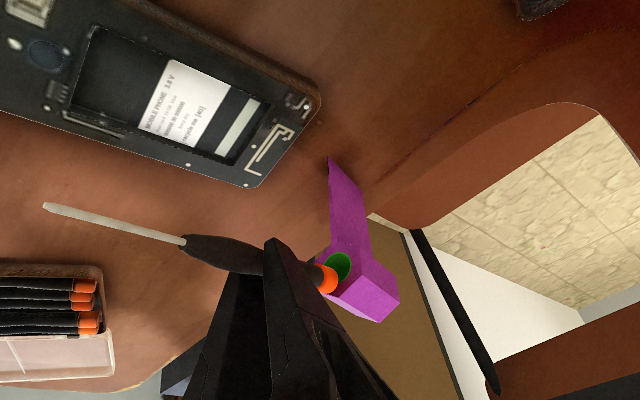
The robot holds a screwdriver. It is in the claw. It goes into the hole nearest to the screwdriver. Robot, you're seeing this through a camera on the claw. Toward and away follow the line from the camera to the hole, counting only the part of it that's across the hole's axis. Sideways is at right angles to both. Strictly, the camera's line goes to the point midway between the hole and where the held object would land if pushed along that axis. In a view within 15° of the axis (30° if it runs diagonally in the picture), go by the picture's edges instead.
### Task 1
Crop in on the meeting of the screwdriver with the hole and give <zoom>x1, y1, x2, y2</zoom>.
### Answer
<zoom>290, 230, 390, 330</zoom>
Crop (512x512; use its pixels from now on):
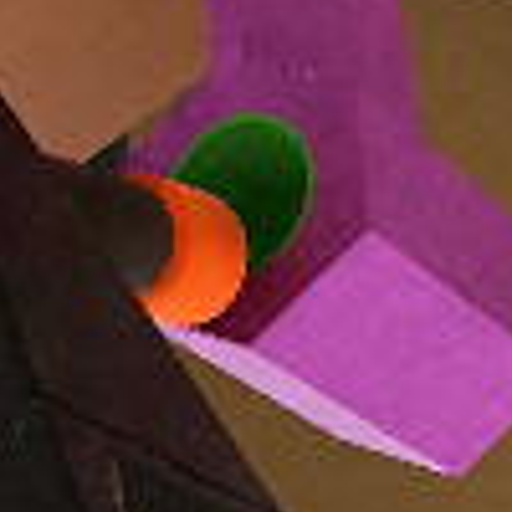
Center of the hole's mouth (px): (237, 195)
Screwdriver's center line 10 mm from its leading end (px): (136, 243)
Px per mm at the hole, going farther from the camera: 8.9
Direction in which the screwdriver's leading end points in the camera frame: [0.48, 0.28, 0.83]
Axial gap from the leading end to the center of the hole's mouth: 3.4 mm
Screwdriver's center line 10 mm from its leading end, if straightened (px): (128, 217)

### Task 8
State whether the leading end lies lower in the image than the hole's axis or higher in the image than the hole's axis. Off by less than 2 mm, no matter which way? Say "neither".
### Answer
Lower

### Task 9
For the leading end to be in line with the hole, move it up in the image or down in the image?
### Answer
Up

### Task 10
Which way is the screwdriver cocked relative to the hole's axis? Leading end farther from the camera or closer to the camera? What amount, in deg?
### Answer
12° farther
